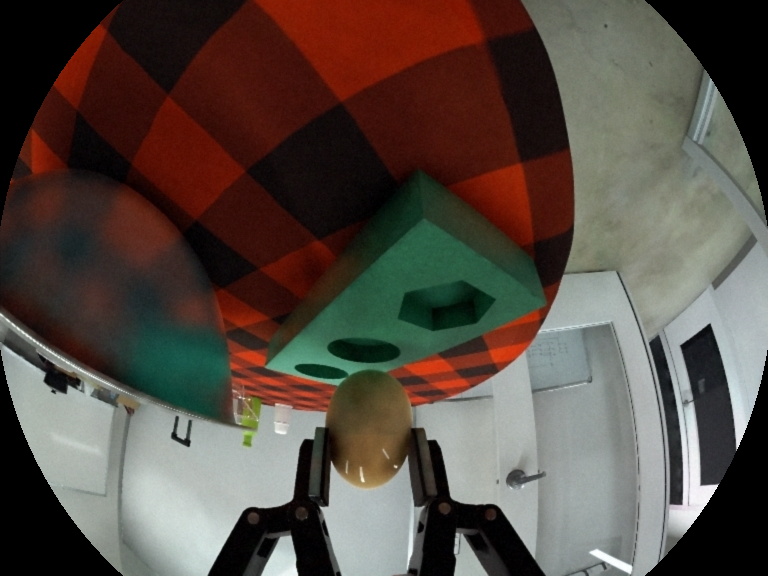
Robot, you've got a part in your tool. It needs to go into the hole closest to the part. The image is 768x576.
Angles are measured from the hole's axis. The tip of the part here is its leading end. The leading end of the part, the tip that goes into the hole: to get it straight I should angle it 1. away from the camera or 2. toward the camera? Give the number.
1

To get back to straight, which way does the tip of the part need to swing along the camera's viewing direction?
Away from the camera

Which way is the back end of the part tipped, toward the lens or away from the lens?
Away from the lens

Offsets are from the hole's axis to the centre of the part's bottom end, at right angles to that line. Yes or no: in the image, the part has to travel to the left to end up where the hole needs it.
Yes

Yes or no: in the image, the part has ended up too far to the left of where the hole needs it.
No
